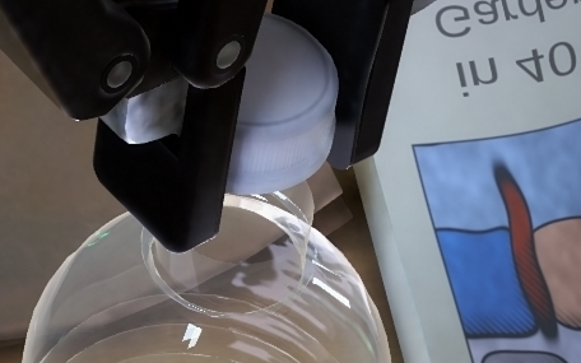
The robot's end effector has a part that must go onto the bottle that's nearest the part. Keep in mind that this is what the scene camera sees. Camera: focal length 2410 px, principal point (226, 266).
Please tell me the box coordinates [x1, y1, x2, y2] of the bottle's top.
[141, 172, 317, 313]
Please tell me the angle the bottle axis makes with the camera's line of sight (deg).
38
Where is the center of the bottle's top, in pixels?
(229, 241)
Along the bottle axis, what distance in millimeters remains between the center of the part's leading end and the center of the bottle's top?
24.0 mm
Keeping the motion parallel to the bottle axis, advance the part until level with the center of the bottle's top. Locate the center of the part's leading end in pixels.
(220, 225)
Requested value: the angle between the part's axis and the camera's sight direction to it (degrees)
45
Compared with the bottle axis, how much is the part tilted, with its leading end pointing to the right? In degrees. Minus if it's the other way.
0
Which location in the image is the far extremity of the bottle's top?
(241, 173)
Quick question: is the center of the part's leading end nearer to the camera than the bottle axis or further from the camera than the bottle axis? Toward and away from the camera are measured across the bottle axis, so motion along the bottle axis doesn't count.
Further
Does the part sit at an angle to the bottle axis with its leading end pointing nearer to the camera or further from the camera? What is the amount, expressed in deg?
4 degrees nearer
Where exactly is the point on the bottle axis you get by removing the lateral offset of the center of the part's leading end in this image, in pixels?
(247, 141)
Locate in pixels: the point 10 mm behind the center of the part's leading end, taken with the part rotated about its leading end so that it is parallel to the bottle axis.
(245, 80)
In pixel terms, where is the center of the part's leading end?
(237, 125)
